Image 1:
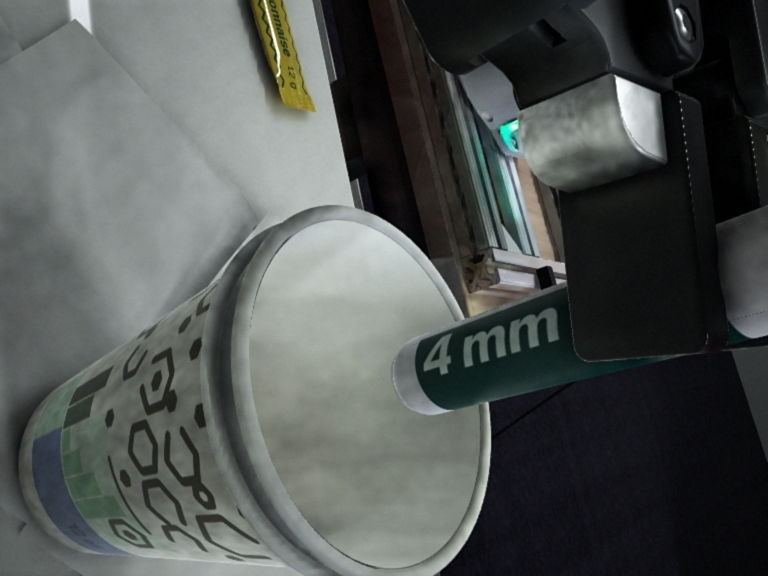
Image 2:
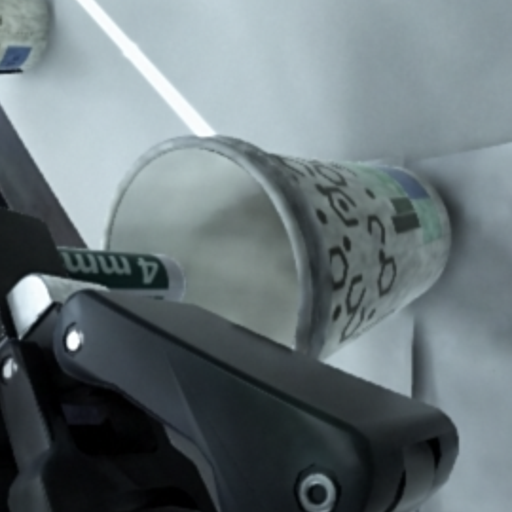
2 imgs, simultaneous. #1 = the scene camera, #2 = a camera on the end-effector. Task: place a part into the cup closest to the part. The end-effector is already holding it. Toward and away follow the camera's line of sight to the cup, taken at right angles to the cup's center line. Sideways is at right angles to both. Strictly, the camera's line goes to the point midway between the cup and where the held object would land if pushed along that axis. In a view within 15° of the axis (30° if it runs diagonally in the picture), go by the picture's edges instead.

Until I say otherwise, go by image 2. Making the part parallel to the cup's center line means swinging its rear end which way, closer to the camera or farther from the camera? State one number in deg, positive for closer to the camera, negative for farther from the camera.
-10
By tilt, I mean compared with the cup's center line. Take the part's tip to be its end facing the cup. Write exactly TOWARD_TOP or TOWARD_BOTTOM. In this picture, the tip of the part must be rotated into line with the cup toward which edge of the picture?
TOWARD_TOP
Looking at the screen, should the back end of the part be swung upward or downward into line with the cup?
downward
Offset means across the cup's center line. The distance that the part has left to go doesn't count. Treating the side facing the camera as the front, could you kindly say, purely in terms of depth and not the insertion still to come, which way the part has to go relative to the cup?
Toward the front
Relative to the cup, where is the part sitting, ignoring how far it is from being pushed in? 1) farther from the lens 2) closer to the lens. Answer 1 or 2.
1
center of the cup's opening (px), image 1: x=388, y=382
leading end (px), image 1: x=415, y=378
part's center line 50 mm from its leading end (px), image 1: x=598, y=322
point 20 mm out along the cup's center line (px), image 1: x=458, y=362
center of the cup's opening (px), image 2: x=187, y=282
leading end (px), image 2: x=167, y=284
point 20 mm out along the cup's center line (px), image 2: x=136, y=292
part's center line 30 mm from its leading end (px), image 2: x=95, y=283
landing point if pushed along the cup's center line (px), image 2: x=185, y=280
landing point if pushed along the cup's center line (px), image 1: x=390, y=386
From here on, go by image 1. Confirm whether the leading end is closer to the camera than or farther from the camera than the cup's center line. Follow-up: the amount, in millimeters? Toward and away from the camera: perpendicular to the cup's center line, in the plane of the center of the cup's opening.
farther, 0.1 mm
